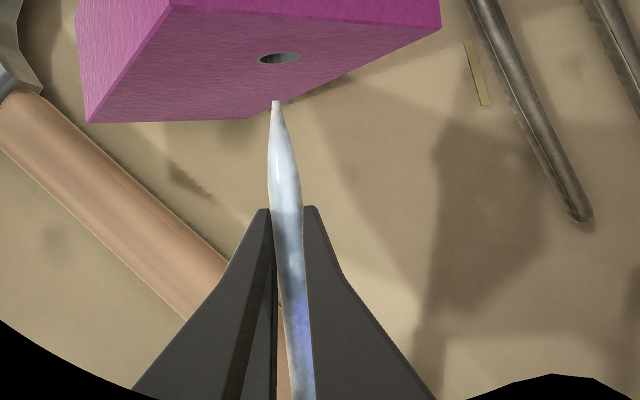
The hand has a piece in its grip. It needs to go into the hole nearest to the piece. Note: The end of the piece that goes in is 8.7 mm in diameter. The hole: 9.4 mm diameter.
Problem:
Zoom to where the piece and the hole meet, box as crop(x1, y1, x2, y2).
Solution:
crop(150, 10, 400, 260)
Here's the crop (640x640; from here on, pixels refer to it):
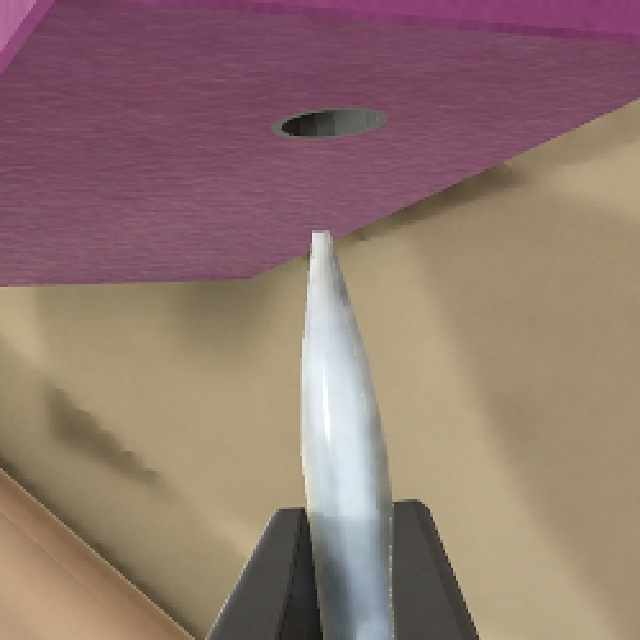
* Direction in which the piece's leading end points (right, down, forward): [-0.08, -0.96, -0.28]
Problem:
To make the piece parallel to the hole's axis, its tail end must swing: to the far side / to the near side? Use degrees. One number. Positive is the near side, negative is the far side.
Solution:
16
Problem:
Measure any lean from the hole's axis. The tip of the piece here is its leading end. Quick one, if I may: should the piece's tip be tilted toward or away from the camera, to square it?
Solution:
Away
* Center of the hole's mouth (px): x=329, y=123
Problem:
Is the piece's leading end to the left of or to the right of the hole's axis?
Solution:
Left
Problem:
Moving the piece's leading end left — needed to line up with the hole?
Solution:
No
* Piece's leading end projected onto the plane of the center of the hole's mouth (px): x=309, y=131
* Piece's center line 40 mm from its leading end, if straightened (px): x=367, y=635
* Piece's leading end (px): x=321, y=231
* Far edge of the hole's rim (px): x=330, y=136
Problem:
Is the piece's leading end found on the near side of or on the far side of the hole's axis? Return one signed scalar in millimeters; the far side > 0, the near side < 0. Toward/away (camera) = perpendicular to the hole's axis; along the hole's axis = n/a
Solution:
2
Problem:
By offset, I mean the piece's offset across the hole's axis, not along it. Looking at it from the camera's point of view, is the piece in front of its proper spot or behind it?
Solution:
behind
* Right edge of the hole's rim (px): x=378, y=119
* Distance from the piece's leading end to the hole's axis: 3 mm
